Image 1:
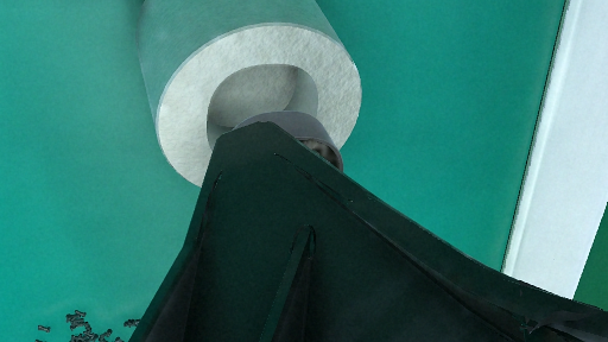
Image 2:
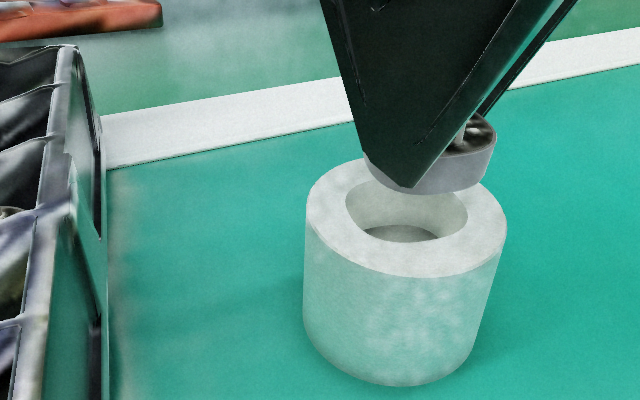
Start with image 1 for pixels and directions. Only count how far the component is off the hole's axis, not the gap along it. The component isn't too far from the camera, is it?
Yes, it is.
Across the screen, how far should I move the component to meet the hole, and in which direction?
1.5 mm to the right
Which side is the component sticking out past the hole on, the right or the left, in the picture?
left
